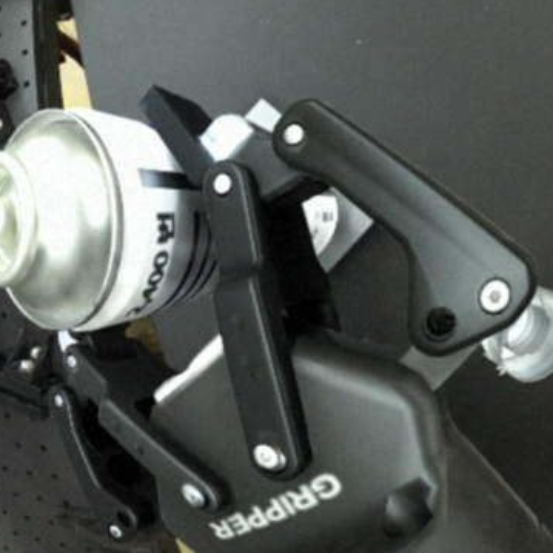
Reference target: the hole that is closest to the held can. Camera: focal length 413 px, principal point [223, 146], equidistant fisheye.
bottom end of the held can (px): [290, 212]
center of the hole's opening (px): [290, 213]
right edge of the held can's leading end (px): [338, 211]
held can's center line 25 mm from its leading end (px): [273, 213]
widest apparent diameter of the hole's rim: 99 px
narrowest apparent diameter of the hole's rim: 98 px
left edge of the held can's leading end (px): [246, 212]
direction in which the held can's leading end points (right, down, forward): [0.52, 0.12, 0.85]
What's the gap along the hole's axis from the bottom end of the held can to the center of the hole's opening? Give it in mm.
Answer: Unclear when looking along the axis: probably 0 to 17 mm. A side view would settle it.
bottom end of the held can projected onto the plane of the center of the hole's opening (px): [290, 212]
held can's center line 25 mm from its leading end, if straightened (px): [288, 212]
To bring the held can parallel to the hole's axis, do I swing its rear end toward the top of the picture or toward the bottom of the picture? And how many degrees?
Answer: 1° up
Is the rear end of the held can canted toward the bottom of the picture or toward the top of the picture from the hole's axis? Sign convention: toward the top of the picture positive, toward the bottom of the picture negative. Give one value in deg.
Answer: -1
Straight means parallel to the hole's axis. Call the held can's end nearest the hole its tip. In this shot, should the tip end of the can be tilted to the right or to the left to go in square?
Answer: It should be tilted to the left.
